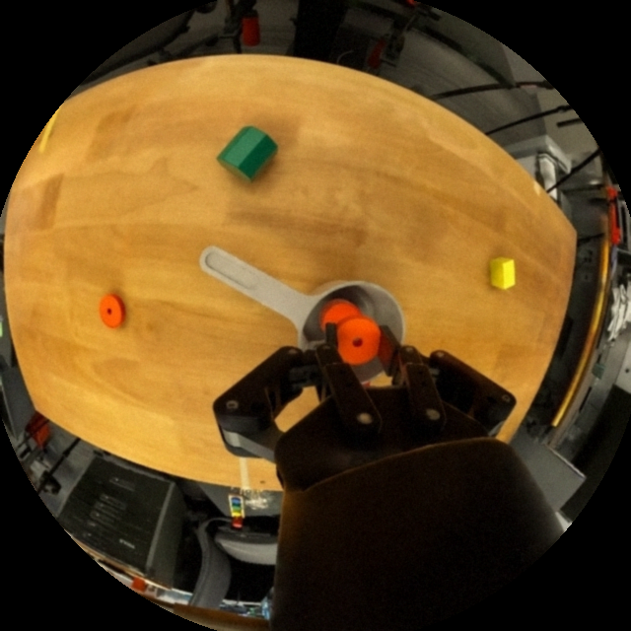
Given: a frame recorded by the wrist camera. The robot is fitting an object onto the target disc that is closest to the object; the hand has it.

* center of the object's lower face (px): [355, 337]
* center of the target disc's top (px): [343, 323]
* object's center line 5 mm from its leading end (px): [356, 340]
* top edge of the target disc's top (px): [344, 302]
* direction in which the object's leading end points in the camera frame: [0.02, -0.36, 0.93]
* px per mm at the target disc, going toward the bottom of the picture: 1.1
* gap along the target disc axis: 34 mm
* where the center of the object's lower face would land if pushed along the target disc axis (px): [343, 323]
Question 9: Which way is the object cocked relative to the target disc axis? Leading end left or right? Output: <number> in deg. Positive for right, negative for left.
9.6
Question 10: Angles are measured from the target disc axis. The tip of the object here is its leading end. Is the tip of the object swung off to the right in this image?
Yes.
